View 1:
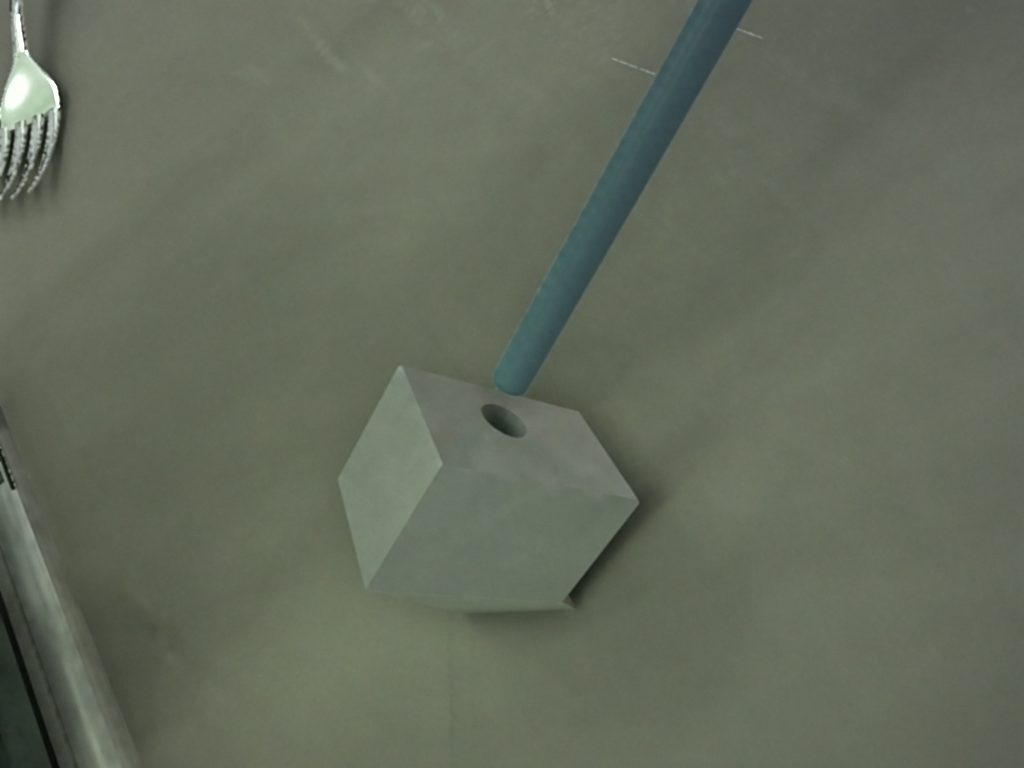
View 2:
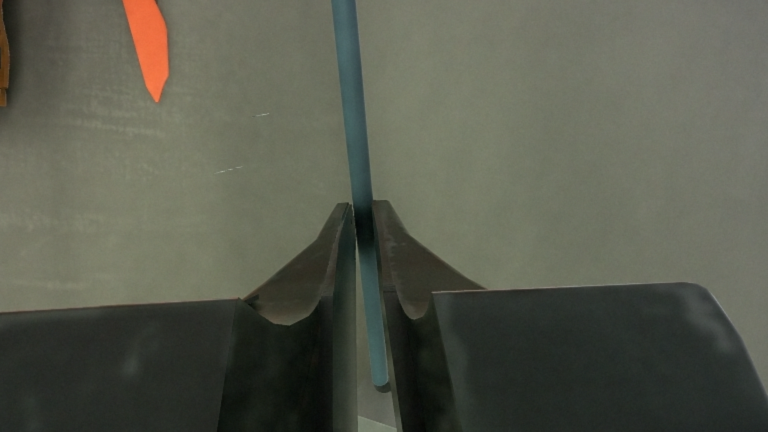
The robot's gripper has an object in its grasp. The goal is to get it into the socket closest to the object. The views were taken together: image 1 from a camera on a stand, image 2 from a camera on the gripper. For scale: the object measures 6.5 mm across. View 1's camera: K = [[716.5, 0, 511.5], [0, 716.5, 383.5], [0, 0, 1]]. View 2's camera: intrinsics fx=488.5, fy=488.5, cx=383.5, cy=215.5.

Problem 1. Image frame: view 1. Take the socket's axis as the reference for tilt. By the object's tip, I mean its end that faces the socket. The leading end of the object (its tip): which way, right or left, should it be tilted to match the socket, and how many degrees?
Left, 2°

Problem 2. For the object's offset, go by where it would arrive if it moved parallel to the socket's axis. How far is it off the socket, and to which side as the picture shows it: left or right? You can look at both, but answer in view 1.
3 mm to the left

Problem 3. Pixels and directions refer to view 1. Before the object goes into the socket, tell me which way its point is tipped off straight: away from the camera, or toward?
Away

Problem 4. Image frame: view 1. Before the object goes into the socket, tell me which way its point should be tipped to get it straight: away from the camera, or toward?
Toward

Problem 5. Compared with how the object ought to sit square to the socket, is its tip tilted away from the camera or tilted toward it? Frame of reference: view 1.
Away from the camera

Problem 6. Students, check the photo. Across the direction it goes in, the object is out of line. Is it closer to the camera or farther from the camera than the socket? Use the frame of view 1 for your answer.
Closer

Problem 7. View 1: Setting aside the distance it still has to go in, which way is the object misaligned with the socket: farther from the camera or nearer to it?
Nearer
